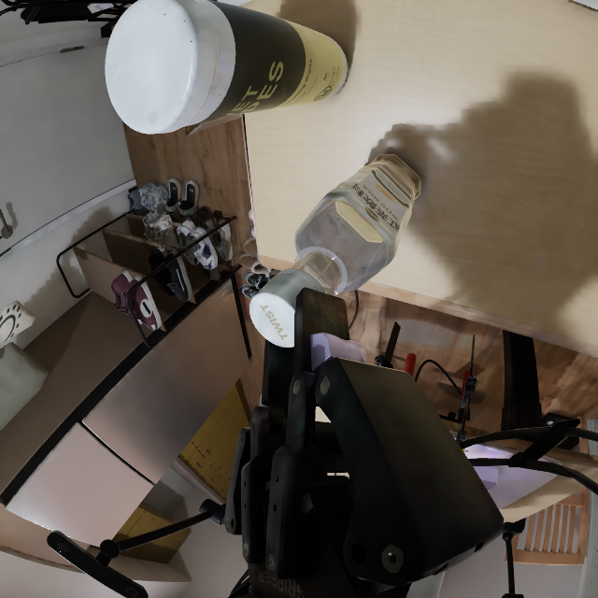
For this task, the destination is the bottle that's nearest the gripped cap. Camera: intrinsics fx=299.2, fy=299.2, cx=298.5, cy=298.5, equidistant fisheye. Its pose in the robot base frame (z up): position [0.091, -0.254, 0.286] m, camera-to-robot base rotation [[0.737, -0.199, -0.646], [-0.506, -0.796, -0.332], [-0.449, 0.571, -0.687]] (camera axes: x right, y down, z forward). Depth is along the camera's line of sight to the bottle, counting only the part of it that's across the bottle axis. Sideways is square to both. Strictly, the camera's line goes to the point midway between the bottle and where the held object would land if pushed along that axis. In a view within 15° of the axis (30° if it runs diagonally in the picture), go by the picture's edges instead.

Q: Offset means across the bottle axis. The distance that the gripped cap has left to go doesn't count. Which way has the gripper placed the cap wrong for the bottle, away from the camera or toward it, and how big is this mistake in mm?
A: Toward the camera, 1.7 mm.
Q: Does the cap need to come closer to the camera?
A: No.
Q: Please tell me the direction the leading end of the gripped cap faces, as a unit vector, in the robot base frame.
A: [0.02, -0.09, -1.00]
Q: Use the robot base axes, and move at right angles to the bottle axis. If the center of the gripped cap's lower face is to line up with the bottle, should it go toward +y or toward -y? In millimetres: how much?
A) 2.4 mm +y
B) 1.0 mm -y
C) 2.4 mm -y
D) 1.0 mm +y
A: B
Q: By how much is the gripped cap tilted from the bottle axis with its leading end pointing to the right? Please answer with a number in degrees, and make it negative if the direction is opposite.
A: +5
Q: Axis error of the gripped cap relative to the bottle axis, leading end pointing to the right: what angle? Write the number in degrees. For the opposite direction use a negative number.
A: +5
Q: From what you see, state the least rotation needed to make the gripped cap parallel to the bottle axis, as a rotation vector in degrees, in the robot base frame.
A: [5, 1, 0]
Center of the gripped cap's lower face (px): (299, 297)
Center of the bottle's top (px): (304, 292)
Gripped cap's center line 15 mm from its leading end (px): (282, 314)
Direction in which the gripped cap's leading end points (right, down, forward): [0.51, -0.50, 0.70]
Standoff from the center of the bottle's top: 6.4 mm
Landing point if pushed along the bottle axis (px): (305, 290)
